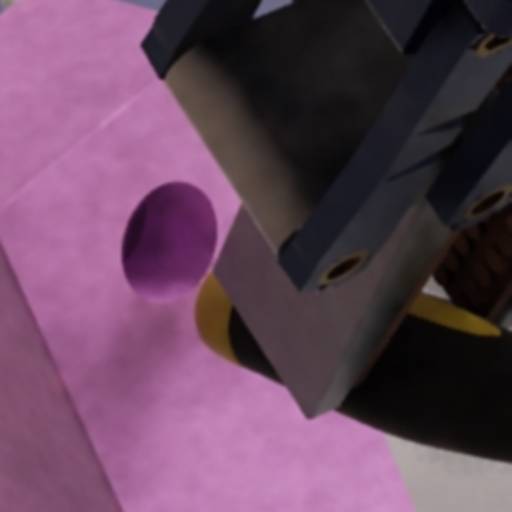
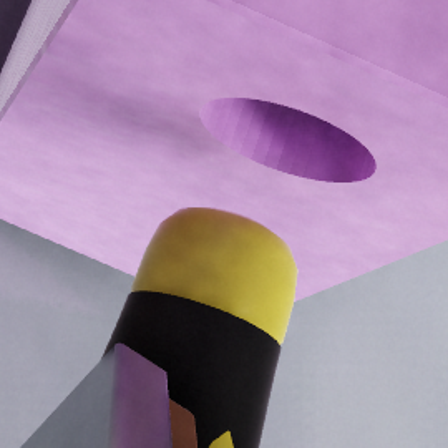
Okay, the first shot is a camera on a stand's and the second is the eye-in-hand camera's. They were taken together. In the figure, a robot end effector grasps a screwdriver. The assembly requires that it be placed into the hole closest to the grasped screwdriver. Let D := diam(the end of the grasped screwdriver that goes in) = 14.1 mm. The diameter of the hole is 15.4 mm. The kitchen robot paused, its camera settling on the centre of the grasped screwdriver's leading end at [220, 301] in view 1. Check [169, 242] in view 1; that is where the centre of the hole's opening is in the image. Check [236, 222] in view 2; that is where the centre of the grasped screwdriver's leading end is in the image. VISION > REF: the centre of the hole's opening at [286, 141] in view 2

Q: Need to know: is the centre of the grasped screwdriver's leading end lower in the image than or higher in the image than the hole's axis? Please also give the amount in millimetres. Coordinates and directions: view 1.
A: 4.8 mm lower

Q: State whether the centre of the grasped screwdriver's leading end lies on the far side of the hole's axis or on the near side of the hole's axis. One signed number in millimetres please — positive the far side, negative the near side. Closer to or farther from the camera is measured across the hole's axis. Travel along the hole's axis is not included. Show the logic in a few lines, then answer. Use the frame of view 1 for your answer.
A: View 1: leading end at [220, 301], hole at [169, 242]
View 2: leading end at [236, 222], hole at [286, 141]
Let g be the gap along the axis, d the offset away from view 1's camera, and s the offset downward in view 1
s ≈ 4.8 mm
In view 1 it looks 8.3 mm out along the axis: 0.68 g + 0.74 d - 0.01 s = 8.3
In view 2 it looks 8.0 mm out along the axis: 0.94 g + 0.32 d + 0.14 s = 8.0
Solving: g = 5.8 mm, d = 6.0 mm
Answer: 6.0

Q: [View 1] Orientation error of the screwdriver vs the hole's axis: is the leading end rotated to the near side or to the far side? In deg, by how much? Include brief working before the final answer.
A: Leading end at [220, 301]
30 mm back along its center line: [388, 358]
If it were straight, that would be at [386, 360]
The difference has a component of 0.8 px to the far side
At about 5.96 px/mm, that's 0.8 / 5.96 = 0.1 mm
Its back end leans asin(0.1 / 30) = 0° that way
Answer: 0°

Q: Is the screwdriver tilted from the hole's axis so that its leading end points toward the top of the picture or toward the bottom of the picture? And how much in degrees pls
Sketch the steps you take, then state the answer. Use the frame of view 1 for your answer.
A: Leading end at [220, 301]
30 mm back along its center line: [388, 358]
If it were straight, that would be at [386, 360]
The difference has a component of 2.5 px toward the top of the picture
At about 8.5 px/mm, that's 2.5 / 8.5 = 0.3 mm
Its back end leans asin(0.3 / 30) = 1° that way, so its leading end points toward the bottom of the picture
Answer: 1° down
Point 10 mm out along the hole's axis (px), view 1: [222, 260]
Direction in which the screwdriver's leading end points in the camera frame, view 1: [-0.60, -0.18, 0.78]
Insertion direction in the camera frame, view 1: [-0.59, -0.19, 0.78]
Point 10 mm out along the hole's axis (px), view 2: [250, 251]
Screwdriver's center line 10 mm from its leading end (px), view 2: [201, 331]
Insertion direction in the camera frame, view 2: [0.34, -0.85, 0.41]
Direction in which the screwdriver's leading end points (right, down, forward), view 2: [0.33, -0.85, 0.41]
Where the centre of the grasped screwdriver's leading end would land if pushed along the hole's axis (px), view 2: [256, 161]
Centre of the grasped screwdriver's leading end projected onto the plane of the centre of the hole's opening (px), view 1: [189, 290]

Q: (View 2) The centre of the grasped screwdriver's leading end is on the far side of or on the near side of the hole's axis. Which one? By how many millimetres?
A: 7.3 mm to the far side

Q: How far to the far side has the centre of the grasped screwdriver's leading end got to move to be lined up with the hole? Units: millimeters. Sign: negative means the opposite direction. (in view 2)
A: -7.3
